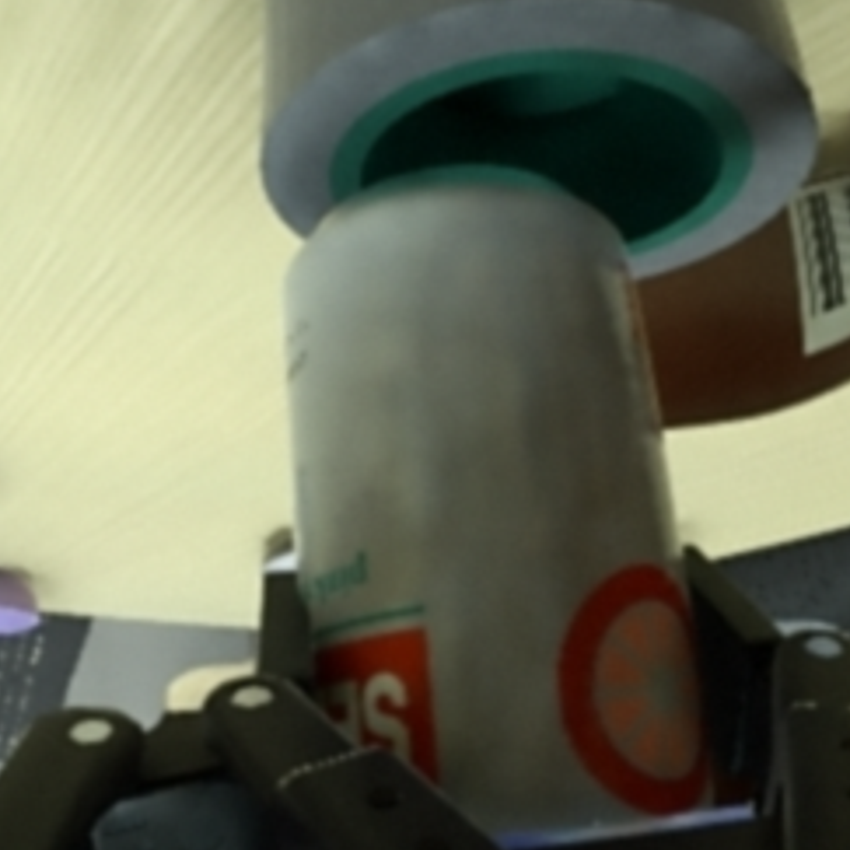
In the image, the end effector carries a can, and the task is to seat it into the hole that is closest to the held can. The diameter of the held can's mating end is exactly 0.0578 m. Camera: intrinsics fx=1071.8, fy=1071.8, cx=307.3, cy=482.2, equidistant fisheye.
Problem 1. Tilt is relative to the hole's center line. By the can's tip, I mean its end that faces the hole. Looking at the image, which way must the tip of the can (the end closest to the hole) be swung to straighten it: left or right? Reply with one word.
right

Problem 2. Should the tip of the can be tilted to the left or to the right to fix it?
The tip should be tilted to the right.

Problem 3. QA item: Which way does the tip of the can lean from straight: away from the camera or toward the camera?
The tip leans 1.6° away from the camera.

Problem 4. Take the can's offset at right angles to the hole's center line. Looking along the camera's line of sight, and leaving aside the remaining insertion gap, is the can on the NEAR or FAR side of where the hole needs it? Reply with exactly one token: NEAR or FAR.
FAR

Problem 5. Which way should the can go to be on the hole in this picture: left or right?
right
